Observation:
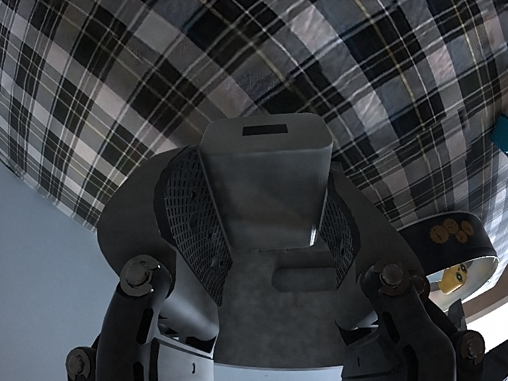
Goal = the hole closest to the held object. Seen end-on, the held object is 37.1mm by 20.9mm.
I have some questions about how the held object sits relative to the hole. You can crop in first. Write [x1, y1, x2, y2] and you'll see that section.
[130, 80, 380, 330]
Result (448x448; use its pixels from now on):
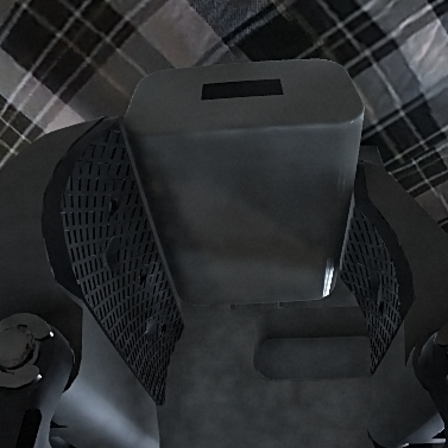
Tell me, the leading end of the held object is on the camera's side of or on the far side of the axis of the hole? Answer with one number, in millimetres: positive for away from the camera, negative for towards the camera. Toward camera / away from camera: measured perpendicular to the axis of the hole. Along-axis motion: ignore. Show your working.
Leading end at (257, 301), hole at (324, 341)
Gap along the axis ≈ 8.2 mm
Pushed straight in, it lands at (258, 316)
Its miss has a component of 23.2 px away from the camera
Scale that way ≈ 3.07 px/mm
Offset = 23.2 / 3.07 = 7.6 mm
So: 7.6
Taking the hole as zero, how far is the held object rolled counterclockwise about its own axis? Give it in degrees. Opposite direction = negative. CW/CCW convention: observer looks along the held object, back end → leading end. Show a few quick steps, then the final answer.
Across its leading end, its midline runs from (231, 302) to (283, 299)
Matched to the hole, that would run from (231, 301) to (283, 301)
So it's rolled about 4° counterclockwise
So: 4
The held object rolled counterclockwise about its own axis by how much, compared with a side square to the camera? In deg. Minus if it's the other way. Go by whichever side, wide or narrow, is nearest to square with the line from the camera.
-1
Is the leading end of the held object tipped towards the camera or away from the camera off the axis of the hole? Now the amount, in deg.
Away, 2 deg
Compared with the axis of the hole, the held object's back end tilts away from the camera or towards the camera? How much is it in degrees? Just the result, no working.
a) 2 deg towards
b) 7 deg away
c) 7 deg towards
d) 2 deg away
a
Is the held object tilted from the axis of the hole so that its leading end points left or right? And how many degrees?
Left, 1 deg
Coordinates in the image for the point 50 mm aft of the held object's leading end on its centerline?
(247, 155)
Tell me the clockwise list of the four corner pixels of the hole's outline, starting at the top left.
(256, 308), (387, 304), (398, 374), (252, 379)
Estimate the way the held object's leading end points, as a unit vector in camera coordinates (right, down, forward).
[0.10, 0.71, 0.69]
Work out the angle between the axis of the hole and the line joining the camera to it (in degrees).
28 deg
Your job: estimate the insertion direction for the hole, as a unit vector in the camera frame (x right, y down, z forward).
[0.11, 0.74, 0.67]
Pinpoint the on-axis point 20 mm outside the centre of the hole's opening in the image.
(332, 302)
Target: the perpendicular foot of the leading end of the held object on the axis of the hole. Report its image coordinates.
(327, 327)
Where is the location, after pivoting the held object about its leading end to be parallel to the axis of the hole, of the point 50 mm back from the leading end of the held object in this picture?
(242, 149)
